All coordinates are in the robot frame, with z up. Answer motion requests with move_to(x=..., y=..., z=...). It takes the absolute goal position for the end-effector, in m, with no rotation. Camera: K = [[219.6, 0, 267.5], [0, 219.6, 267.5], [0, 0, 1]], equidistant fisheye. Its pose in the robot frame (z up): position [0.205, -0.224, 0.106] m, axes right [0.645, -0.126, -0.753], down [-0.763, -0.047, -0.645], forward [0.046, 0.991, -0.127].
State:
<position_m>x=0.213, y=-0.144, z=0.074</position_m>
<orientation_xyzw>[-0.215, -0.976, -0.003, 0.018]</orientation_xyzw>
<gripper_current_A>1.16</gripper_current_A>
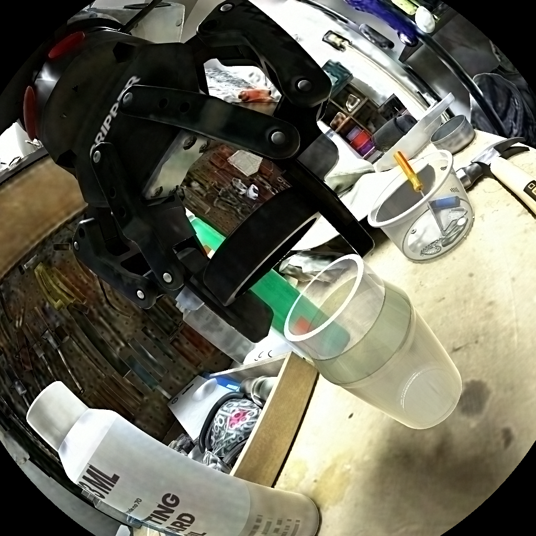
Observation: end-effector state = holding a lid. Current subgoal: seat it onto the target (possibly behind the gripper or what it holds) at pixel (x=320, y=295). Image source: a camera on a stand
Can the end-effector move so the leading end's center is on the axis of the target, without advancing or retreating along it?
move_to(x=0.213, y=-0.147, z=0.074)
